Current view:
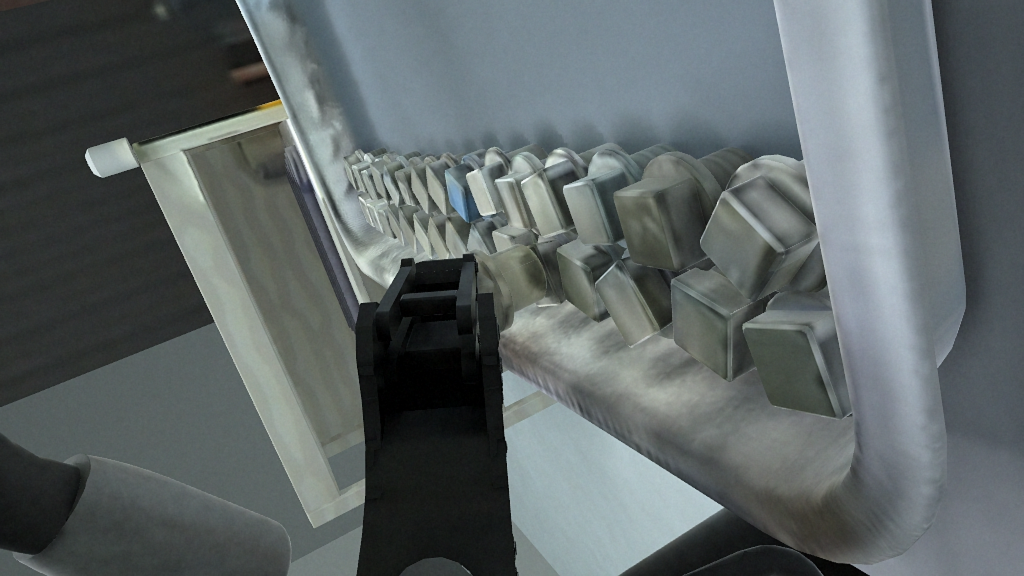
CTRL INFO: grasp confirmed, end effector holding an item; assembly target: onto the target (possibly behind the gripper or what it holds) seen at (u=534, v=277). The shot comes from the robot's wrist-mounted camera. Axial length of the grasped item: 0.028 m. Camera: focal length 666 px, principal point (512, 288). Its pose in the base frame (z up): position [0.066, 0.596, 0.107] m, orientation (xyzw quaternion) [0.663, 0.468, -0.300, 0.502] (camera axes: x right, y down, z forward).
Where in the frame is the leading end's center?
(530, 271)
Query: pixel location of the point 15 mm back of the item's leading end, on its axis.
(491, 288)
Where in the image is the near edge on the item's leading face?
(543, 265)
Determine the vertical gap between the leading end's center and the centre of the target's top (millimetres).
1.9 mm
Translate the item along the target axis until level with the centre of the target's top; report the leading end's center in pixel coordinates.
(535, 269)
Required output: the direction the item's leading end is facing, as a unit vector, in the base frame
[0.00, -0.14, -0.99]
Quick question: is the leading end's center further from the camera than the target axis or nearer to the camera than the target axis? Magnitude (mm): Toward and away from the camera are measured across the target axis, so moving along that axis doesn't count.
nearer, 3.4 mm
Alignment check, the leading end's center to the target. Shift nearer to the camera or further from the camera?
further
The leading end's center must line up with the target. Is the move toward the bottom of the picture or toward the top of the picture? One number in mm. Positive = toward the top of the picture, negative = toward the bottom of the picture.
-2.4
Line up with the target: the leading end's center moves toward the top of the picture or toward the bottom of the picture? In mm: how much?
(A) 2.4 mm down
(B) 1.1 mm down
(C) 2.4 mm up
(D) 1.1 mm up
A
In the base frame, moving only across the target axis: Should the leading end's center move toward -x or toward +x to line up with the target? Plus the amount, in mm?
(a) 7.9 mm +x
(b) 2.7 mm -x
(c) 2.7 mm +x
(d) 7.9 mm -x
c
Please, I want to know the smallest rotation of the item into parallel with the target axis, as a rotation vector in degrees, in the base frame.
[8, 0, 0]
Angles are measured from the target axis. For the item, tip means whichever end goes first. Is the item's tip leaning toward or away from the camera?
It's leaning away from the camera.
